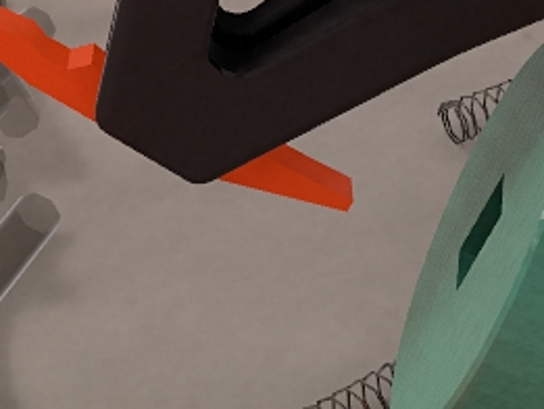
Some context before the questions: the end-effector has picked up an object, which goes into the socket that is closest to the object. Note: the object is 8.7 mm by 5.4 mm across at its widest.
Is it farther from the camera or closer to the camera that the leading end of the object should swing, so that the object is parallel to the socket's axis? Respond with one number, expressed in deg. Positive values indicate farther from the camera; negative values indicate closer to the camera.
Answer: -8

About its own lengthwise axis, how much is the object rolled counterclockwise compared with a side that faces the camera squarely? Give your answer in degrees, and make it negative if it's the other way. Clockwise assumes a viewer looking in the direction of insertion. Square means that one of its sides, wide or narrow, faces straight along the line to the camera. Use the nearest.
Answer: -24

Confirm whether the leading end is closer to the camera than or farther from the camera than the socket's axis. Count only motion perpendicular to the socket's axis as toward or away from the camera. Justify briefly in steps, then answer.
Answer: Leading end at (348, 196), socket at (479, 232)
Gap along the axis ≈ 14.3 mm
Pushed straight in, it lands at (464, 245)
Its miss has a component of 9.4 px farther from the camera
Scale that way ≈ 1.88 px/mm
Offset = 9.4 / 1.88 = 5.0 mm
Answer: farther

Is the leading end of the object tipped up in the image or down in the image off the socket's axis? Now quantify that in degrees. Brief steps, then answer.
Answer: Leading end at (348, 196)
30 mm back along its center line: (111, 77)
If it were straight, that would be at (100, 92)
The difference has a component of 17.0 px up in the image
At about 9.15 px/mm, that's 17.0 / 9.15 = 1.9 mm
Its tail end leans asin(1.9 / 30) = 4° that way, so its leading end points down in the image
Answer: down, 4°

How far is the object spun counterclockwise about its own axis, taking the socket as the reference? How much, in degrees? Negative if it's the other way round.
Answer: 8

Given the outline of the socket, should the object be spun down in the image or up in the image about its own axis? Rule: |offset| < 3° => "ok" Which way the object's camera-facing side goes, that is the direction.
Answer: down

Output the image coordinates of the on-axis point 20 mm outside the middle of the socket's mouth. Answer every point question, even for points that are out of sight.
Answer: (313, 162)

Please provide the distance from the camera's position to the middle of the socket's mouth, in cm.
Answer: 23.7 cm

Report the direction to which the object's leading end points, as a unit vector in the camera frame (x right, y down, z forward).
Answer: [0.87, 0.45, 0.22]
